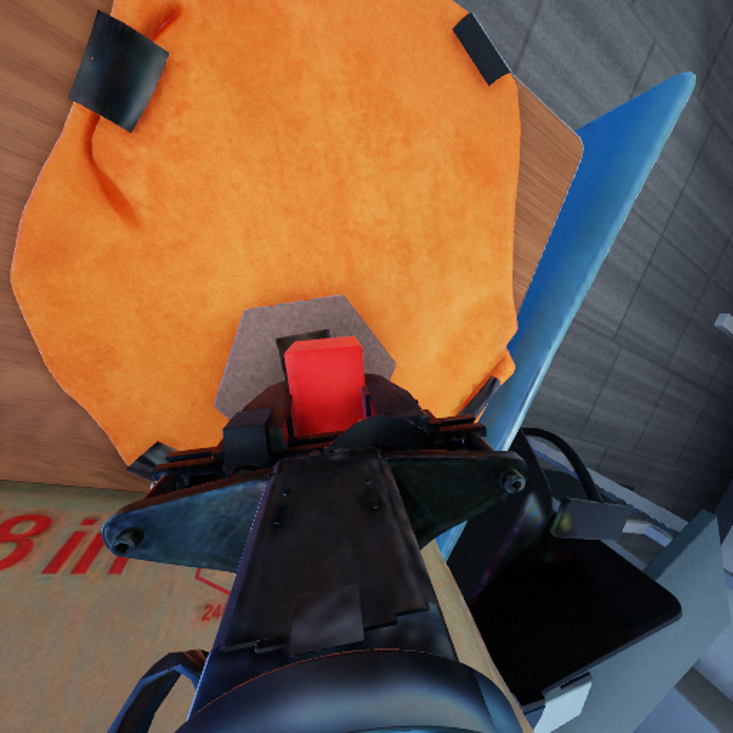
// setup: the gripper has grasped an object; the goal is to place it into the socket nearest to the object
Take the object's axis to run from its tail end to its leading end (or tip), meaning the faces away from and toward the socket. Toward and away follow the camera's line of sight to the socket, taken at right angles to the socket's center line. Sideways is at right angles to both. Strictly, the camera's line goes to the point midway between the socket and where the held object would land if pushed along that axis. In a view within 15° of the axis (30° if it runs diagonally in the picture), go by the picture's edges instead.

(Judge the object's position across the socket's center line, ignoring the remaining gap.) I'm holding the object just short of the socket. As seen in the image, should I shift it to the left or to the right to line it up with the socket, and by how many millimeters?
To the left, 5.5 mm
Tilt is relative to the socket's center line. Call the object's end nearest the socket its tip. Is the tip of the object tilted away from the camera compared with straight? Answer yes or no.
yes
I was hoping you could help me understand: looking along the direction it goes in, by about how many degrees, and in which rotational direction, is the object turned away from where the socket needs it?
4° clockwise
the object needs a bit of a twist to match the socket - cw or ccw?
ccw
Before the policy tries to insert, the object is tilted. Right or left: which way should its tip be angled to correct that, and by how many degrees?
Left, 10 degrees
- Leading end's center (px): (331, 396)
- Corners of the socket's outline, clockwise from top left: (275, 338), (329, 328), (345, 421), (297, 435)
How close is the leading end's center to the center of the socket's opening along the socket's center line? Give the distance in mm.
Can't tell exactly from this far: about 17 to 34 mm. A closer look would help.
